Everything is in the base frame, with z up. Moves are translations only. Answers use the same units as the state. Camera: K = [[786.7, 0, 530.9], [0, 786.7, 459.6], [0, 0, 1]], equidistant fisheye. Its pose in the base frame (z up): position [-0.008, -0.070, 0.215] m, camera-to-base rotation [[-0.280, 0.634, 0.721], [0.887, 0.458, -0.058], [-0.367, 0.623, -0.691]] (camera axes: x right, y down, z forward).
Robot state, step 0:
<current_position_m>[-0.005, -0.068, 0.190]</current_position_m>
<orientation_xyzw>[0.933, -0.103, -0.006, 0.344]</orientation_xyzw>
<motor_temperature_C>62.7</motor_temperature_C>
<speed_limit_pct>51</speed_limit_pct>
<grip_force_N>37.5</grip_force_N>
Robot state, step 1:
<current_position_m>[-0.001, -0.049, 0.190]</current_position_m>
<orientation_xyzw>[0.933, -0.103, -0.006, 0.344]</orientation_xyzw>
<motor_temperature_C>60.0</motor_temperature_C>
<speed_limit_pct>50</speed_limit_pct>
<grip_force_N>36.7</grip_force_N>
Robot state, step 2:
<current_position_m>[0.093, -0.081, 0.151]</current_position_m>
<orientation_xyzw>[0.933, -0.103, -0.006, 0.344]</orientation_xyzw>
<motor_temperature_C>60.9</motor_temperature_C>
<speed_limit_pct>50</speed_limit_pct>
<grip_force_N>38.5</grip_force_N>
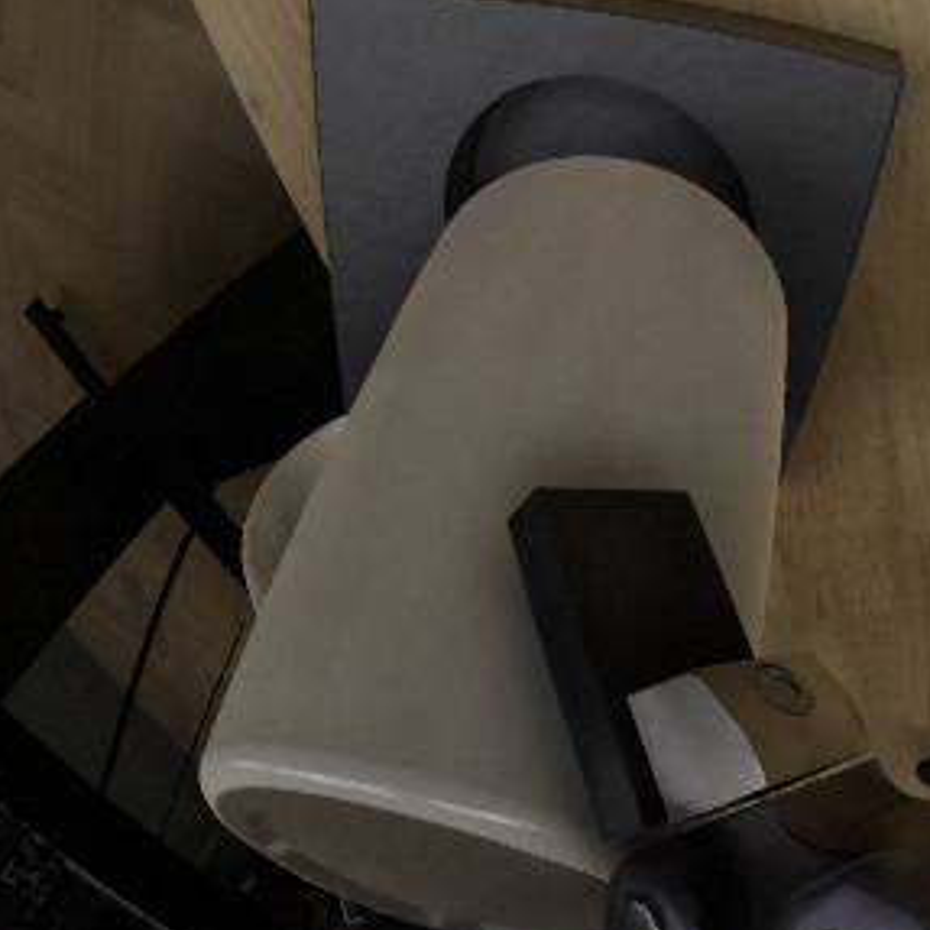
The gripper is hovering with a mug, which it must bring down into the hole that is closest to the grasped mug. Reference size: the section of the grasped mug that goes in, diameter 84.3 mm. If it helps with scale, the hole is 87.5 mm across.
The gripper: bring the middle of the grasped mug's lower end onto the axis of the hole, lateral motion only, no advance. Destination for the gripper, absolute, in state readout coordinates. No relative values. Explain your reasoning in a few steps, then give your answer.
Now at [0.093, -0.081, 0.151]
Move by [-0.002, -0.015, 0.000]
x: 0.093 - 0.002 = 0.091
y: -0.081 - 0.015 = -0.096
z: 0.151 + 0.000 = 0.151
=> [0.091, -0.096, 0.151]

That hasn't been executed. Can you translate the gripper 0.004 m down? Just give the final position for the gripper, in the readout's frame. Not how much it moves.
[0.093, -0.081, 0.147]

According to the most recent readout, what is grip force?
38.5 N

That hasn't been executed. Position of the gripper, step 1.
[-0.001, -0.049, 0.190]

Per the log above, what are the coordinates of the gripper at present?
[0.093, -0.081, 0.151]
